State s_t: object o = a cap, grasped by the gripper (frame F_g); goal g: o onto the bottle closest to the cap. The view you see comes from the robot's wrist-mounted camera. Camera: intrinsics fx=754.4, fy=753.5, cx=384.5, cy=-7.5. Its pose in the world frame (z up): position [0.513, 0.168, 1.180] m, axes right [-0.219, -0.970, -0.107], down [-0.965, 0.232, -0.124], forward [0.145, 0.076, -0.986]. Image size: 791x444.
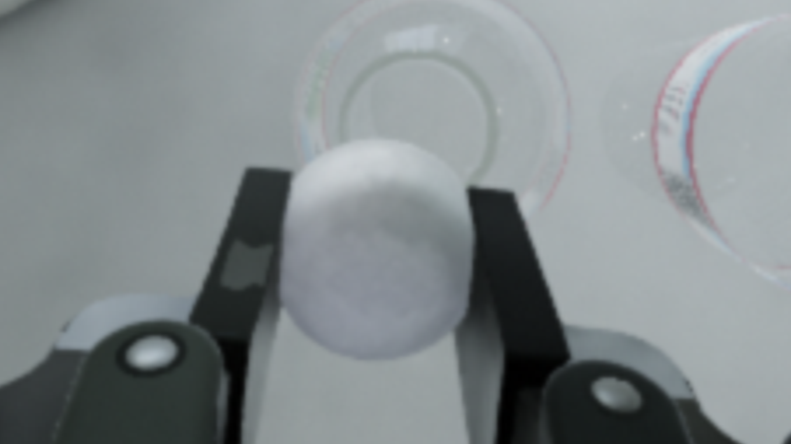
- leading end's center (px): (376, 229)
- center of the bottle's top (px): (413, 132)
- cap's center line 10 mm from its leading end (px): (376, 266)
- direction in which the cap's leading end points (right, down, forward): [-0.01, -0.19, 0.98]
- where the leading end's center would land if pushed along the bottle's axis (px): (383, 219)
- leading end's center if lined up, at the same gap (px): (409, 135)
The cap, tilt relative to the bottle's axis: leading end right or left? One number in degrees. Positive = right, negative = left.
-6
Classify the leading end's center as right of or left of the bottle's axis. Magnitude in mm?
4.8 mm left
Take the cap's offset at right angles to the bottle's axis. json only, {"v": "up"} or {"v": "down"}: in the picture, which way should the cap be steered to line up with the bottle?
{"v": "up"}
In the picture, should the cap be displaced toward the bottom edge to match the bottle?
No
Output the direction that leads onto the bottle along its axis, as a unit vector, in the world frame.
[0.00, 0.00, -1.00]
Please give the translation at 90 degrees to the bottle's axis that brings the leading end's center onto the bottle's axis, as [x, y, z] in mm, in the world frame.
[12.1, -7.7, 0.0]
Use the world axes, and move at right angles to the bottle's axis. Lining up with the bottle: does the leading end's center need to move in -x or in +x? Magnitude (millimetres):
12.1 mm +x
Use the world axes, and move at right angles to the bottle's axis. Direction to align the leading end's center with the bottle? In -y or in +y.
-y
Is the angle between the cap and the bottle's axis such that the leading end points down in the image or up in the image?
up
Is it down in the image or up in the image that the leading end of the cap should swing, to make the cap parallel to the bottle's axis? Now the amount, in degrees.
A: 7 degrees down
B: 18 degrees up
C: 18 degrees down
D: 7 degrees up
C
